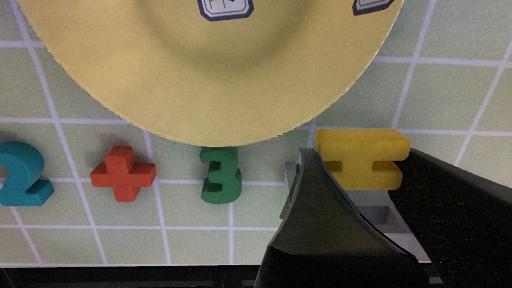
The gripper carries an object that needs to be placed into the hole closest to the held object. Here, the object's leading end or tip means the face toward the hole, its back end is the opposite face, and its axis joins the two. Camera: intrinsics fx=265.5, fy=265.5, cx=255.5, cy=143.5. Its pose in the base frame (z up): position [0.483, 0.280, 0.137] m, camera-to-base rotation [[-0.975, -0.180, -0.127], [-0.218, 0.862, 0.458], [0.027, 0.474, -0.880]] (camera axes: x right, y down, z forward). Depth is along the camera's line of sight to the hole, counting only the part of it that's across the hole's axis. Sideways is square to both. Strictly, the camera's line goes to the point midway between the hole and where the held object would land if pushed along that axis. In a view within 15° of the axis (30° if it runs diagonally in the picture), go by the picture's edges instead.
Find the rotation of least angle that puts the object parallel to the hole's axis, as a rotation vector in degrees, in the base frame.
[-3, -1, 1]
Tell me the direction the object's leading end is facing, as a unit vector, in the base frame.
[-0.23, 0.97, 0.05]
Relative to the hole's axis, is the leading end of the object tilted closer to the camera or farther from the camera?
closer
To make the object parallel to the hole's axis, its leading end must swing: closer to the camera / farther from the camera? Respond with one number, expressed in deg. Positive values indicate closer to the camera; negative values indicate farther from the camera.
-3
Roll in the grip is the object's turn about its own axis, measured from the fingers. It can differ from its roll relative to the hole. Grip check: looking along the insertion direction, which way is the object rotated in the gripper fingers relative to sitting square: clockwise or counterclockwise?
Clockwise
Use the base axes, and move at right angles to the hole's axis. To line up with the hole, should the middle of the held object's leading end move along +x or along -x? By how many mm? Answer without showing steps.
-x, 4.2 mm
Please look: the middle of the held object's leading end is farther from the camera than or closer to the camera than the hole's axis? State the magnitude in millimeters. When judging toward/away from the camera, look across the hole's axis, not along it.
closer, 2.6 mm
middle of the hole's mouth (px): (355, 214)
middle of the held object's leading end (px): (352, 183)
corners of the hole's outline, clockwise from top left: (314, 205), (388, 205), (400, 224), (318, 224)
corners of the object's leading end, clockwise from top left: (310, 175), (387, 175), (398, 190), (315, 190)
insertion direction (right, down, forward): [0.02, 0.88, 0.48]
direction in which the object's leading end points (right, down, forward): [0.01, 0.90, 0.43]
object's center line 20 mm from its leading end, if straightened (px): (360, 140)
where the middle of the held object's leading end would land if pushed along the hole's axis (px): (346, 216)
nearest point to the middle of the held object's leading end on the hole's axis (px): (362, 181)
